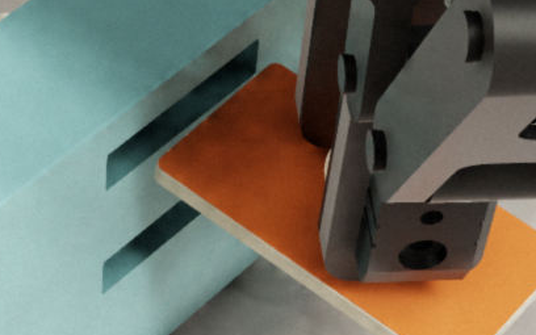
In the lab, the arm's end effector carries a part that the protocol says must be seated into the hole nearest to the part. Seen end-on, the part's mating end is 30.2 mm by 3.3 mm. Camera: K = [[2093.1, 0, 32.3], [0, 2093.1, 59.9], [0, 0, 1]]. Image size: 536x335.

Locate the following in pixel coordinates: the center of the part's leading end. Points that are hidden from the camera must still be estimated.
(213, 117)

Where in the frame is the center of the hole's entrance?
(184, 113)

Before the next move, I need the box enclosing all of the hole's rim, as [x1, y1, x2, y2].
[105, 37, 259, 191]

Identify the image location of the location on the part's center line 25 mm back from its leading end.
(348, 208)

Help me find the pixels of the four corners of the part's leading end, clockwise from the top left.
(152, 163), (274, 58), (270, 73), (149, 177)

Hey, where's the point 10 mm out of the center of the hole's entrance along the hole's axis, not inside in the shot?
(235, 146)

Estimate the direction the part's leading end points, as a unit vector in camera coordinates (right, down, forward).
[-0.75, -0.52, 0.40]

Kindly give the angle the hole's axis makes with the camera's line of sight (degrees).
64

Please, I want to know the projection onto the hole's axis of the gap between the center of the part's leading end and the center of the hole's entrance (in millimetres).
2.9

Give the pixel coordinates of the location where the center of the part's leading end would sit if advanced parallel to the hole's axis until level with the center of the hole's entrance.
(198, 107)

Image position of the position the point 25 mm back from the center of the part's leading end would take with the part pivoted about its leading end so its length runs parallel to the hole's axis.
(346, 202)

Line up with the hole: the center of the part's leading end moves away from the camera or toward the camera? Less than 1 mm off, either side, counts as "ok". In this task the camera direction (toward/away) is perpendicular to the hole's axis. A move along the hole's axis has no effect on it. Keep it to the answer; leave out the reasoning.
toward

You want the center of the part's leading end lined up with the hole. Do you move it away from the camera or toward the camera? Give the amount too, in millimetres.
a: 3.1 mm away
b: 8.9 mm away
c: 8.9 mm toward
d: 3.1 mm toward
d

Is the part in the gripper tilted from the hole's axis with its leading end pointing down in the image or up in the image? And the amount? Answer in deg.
1 degree up

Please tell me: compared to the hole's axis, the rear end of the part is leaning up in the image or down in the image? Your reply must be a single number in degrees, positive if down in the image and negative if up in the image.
+1

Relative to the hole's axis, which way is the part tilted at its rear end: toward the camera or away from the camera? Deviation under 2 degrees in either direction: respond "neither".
away

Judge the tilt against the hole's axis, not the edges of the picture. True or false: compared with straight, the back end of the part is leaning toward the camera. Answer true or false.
false

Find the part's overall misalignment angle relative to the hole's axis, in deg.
6
